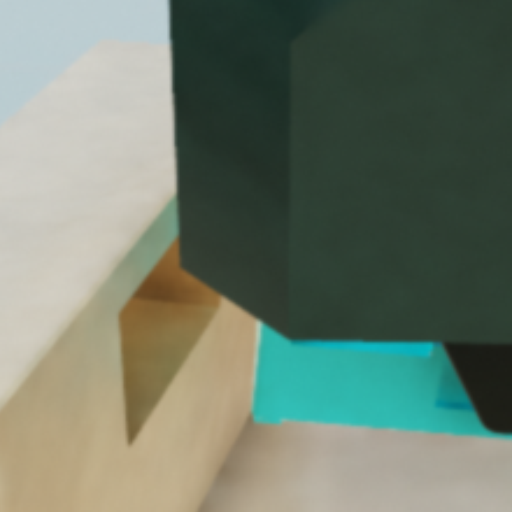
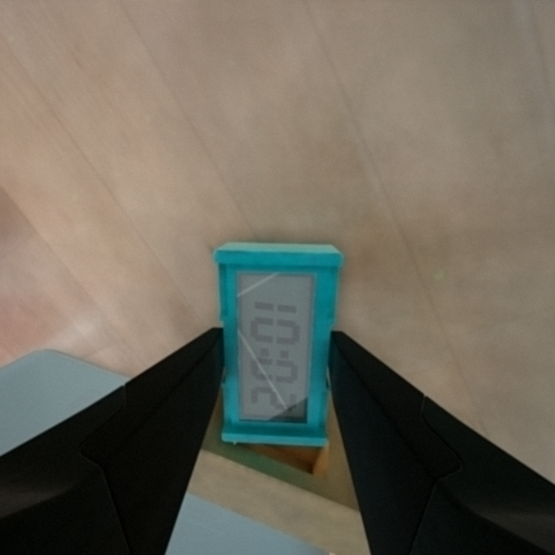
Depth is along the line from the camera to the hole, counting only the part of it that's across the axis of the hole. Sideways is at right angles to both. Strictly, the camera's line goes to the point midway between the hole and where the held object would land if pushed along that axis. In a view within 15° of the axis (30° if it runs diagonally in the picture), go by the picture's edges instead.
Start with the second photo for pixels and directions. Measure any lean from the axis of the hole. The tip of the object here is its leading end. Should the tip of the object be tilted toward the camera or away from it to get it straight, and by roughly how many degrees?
Away from the camera, 5°
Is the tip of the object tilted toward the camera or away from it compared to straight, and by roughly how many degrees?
Toward the camera, 5°
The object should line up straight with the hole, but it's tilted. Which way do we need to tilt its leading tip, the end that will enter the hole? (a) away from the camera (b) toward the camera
a
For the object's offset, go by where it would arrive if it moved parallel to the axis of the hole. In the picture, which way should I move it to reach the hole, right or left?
right
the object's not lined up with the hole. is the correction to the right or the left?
to the right
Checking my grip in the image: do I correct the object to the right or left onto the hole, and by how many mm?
Right, 5 mm
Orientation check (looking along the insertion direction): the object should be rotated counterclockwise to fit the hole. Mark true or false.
False
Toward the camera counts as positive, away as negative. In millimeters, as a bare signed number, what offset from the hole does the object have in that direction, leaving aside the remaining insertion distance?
3
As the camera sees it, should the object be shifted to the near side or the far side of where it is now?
the far side
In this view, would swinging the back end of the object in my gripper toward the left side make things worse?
Yes
